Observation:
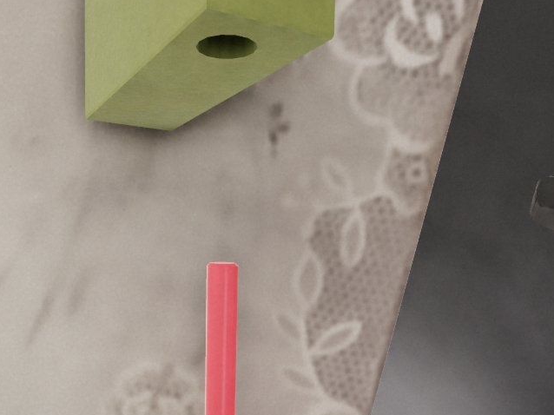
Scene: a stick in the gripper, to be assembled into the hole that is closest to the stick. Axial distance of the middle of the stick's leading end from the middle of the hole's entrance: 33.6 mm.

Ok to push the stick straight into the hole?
No. Tilt the stick's back end 6° closer to the camera, pivoting on its leading end. Move the stick 0.0034 m farther from the camera. Then slide it straight in.
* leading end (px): (222, 262)
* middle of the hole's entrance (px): (226, 47)
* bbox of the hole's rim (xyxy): [196, 34, 257, 58]
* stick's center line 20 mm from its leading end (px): (220, 387)
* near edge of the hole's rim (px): (226, 34)
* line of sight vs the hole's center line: 69°
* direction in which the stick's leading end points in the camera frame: [0.01, -0.99, -0.17]
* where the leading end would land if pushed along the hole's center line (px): (225, 38)
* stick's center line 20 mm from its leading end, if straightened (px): (221, 390)
